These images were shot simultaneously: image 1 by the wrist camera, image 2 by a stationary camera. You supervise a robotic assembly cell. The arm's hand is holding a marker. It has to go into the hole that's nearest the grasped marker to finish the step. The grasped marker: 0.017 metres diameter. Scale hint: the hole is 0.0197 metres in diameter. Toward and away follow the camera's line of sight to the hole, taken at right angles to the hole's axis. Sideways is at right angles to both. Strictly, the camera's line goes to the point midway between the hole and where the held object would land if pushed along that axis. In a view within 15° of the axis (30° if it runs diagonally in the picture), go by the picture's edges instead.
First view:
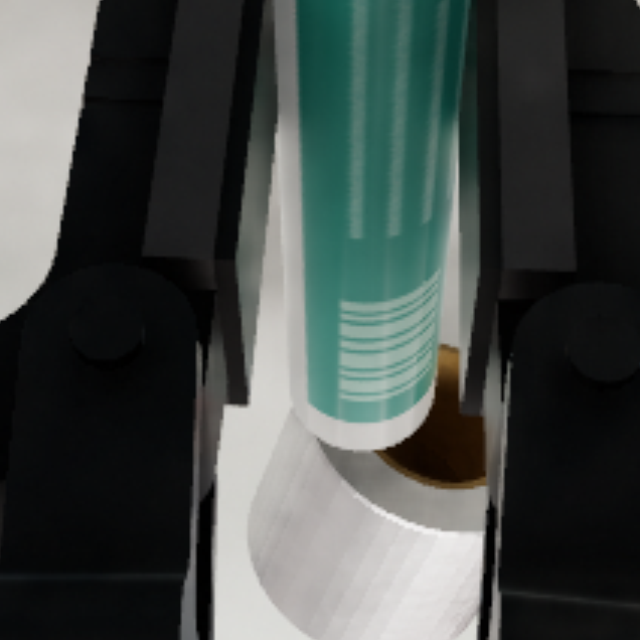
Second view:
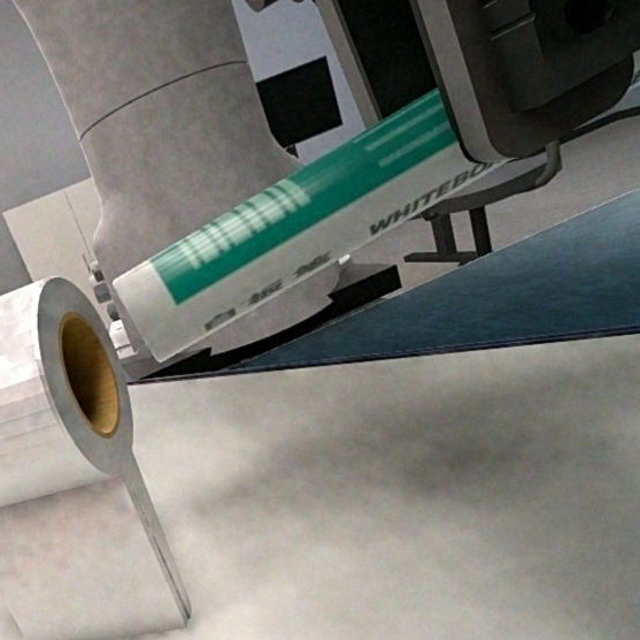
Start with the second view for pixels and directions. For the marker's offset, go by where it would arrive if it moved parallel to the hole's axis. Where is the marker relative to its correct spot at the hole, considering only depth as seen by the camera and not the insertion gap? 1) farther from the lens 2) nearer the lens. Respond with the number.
1
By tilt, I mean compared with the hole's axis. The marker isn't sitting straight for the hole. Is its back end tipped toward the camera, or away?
Away
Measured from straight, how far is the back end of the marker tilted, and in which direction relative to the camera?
12°, away from the camera
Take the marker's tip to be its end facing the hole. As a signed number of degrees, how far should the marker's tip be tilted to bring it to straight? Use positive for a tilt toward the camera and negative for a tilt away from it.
-12°
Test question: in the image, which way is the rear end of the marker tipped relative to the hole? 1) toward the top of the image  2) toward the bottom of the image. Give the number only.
1
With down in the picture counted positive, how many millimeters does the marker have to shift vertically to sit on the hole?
6 mm
